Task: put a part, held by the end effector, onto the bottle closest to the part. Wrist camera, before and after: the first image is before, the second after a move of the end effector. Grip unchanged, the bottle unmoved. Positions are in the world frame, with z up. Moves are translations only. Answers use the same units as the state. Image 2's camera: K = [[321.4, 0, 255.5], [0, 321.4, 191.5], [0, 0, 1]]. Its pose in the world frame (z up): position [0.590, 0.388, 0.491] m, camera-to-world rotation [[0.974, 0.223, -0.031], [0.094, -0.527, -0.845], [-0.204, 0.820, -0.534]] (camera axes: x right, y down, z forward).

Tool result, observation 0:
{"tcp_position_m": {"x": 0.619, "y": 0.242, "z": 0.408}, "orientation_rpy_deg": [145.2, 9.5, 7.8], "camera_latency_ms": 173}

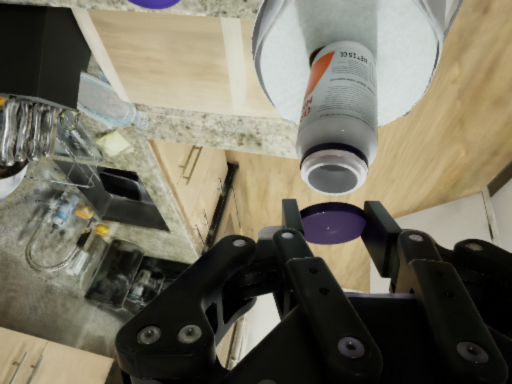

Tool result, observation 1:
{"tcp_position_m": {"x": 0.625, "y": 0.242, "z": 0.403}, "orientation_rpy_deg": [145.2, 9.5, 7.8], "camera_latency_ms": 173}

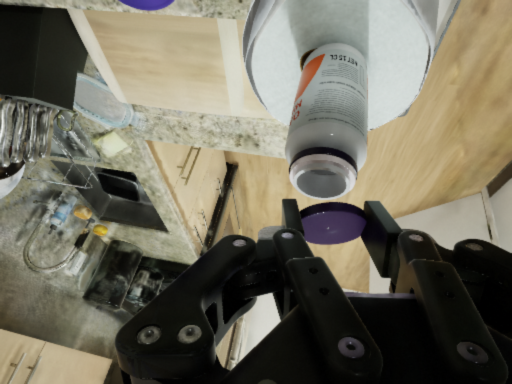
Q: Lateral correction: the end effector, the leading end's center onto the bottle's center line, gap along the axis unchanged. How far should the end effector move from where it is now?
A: {"x": -0.006, "y": -0.002, "z": 0.000}
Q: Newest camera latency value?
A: 173 ms
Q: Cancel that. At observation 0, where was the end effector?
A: {"x": 0.619, "y": 0.242, "z": 0.408}
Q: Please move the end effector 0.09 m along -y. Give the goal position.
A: {"x": 0.625, "y": 0.152, "z": 0.403}
